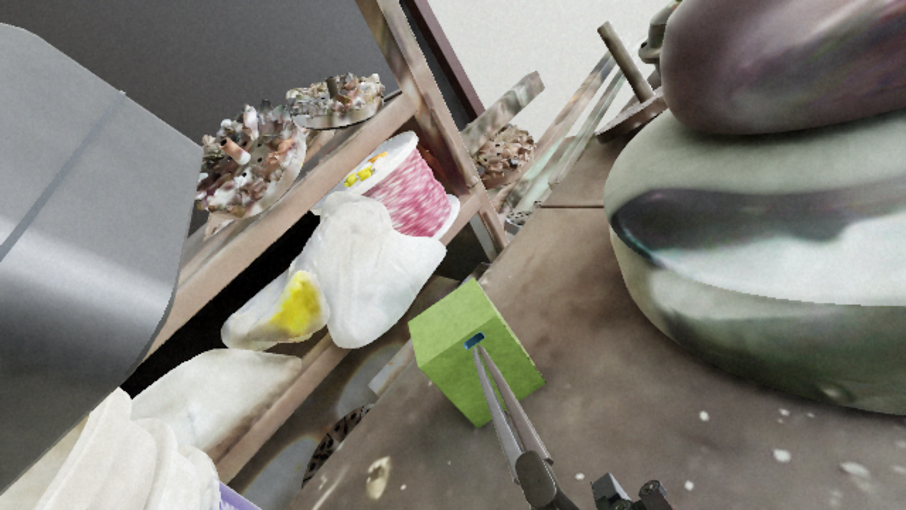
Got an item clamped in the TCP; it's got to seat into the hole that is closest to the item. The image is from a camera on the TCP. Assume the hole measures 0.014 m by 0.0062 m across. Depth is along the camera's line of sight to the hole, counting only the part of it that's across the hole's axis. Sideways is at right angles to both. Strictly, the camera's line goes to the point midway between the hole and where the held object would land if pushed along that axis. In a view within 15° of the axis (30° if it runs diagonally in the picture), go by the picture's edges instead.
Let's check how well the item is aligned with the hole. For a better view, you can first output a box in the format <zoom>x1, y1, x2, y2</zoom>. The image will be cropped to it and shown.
<zoom>410, 260, 560, 410</zoom>
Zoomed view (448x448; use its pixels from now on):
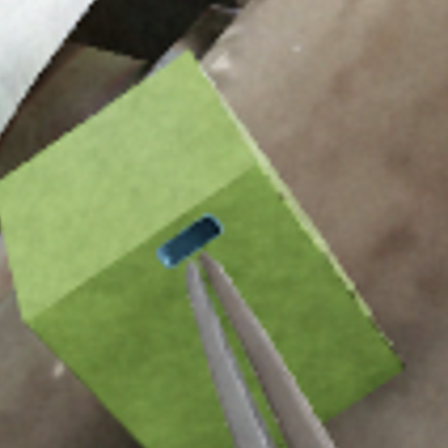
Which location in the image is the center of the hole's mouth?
(189, 241)
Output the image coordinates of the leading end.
(197, 261)
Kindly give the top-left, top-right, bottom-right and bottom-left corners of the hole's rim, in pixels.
(155, 250), (208, 213), (222, 231), (169, 268)
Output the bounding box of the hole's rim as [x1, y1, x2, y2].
[155, 213, 222, 268]
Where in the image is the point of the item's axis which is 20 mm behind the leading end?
(229, 331)
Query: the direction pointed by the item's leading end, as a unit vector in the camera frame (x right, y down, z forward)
[-0.26, -0.46, 0.85]
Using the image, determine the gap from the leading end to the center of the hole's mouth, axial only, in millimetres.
9.2 mm
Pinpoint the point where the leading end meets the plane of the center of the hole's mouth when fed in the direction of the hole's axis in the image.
(184, 234)
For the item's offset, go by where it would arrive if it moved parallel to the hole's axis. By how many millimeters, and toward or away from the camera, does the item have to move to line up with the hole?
2.1 mm away from the camera.
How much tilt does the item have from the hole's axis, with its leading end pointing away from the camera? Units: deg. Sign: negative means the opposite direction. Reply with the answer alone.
-4
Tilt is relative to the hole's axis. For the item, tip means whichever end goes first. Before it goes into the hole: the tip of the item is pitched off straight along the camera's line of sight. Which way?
Toward the lens
